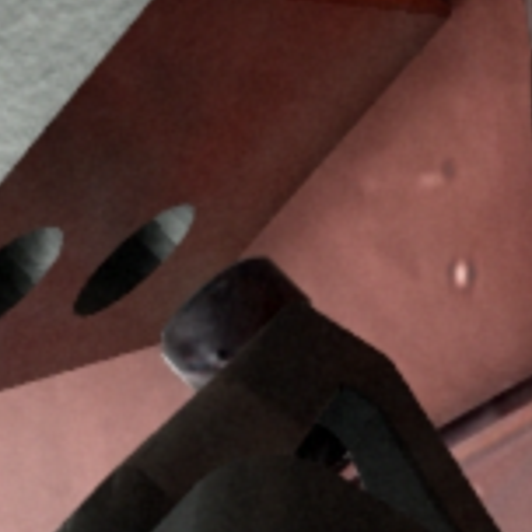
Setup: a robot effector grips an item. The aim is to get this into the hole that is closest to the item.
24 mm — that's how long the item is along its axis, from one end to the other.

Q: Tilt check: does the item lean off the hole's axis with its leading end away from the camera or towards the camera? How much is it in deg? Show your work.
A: If it were straight, the item would be seen about 76° from end-on
It's seen about 76° from end-on
Its rear end leans 76 - 76 = 0°
=> 0°
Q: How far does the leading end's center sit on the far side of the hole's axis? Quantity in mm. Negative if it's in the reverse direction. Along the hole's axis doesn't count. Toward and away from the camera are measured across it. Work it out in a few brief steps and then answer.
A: Leading end at (207, 298), hole at (134, 261)
Gap along the axis ≈ 11.8 mm
Pushed straight in, it lands at (141, 224)
Its miss has a component of 22.2 px towards the camera
Scale that way ≈ 2.43 px/mm
Offset = 22.2 / 2.43 = 9.1 mm
=> -9.1
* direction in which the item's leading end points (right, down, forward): [-0.68, -0.68, 0.28]
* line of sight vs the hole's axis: 74°
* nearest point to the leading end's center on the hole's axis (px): (198, 331)
